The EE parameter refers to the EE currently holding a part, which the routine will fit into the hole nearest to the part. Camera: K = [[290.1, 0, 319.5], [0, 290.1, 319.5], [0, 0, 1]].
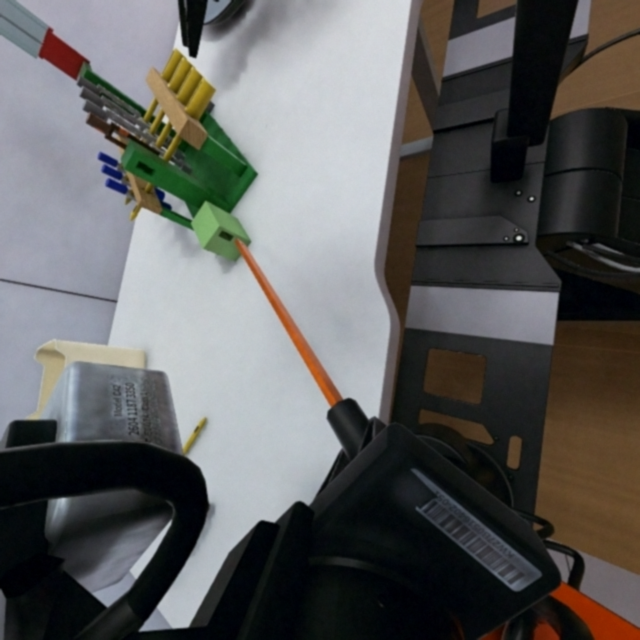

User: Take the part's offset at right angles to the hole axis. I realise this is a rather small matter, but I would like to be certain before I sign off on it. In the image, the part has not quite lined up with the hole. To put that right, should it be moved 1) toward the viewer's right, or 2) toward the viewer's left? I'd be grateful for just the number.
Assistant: 2
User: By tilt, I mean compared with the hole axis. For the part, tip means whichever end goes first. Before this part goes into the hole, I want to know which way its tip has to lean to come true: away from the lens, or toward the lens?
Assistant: Toward the lens
